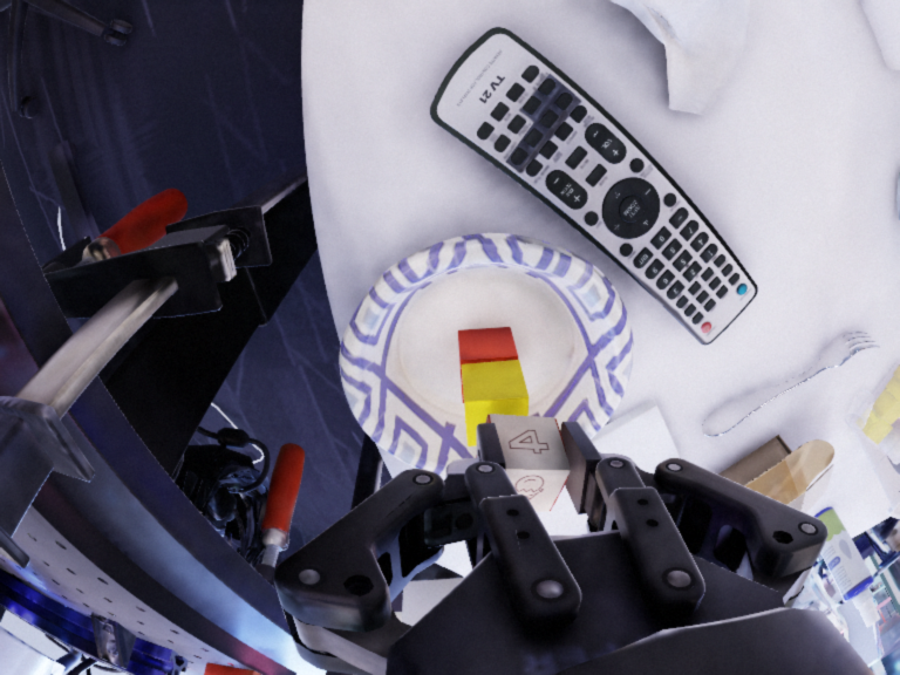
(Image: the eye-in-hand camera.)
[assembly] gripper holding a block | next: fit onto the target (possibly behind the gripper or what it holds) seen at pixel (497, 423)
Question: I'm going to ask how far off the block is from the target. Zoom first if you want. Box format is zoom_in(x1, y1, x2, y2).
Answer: zoom_in(370, 350, 580, 560)
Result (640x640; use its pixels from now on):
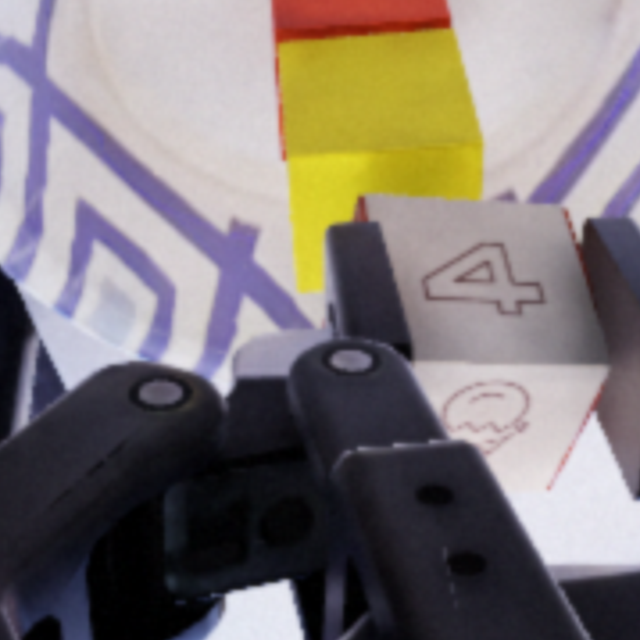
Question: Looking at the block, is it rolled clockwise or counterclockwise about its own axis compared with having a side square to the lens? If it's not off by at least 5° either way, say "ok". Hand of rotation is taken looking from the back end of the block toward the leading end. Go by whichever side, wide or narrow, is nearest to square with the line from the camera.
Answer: clockwise
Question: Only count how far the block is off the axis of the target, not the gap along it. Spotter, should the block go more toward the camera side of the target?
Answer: No
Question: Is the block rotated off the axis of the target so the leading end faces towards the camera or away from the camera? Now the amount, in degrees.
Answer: 0°
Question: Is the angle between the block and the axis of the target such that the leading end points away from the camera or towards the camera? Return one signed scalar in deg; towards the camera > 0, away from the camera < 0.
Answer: 0
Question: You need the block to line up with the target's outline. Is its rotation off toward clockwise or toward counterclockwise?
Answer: It's off toward clockwise.
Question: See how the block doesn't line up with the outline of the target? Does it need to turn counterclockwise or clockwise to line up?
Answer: counterclockwise
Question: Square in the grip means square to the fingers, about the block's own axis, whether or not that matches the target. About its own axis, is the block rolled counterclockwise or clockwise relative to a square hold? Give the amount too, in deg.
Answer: 8° clockwise
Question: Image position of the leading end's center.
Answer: x=440, y=269
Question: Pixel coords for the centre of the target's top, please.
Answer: x=388, y=223
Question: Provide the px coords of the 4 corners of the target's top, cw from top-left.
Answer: x=285, y=160, x=485, y=141, x=480, y=278, x=297, y=296
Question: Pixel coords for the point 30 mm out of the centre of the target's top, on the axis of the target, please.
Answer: x=411, y=376
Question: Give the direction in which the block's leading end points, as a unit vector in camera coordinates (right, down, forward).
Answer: [-0.04, -0.55, 0.84]
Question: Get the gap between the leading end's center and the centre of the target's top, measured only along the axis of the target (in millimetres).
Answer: 14.9
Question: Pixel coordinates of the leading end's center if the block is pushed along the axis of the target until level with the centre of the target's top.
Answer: x=426, y=197
